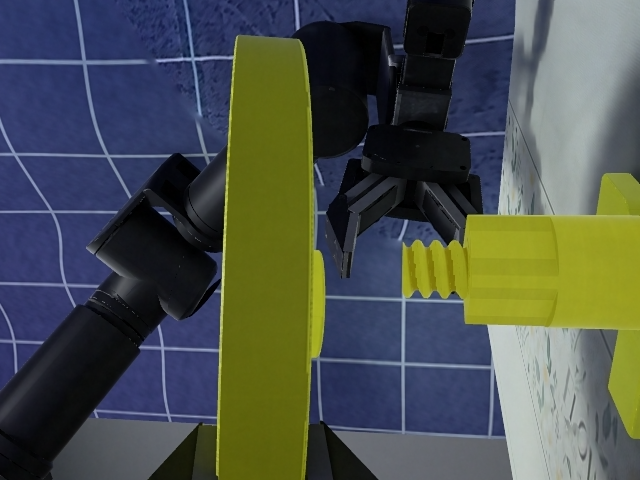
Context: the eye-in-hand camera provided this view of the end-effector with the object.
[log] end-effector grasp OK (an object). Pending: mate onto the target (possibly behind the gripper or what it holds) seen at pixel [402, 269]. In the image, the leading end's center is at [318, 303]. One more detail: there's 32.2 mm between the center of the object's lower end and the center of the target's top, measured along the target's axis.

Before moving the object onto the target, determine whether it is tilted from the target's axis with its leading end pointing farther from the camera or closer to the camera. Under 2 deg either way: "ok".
Farther
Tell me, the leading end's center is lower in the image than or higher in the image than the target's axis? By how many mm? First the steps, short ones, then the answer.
Leading end at [318, 303], target at [402, 269]
Gap along the axis ≈ 32.2 mm
Pushed straight on, it lands at [402, 305]
Its miss has a component of 36.5 px down in the image
Scale that way ≈ 2.65 px/mm
Offset = 36.5 / 2.65 = 13.8 mm
Answer: Lower, 13.8 mm
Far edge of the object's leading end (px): [312, 301]
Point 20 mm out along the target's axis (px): [349, 268]
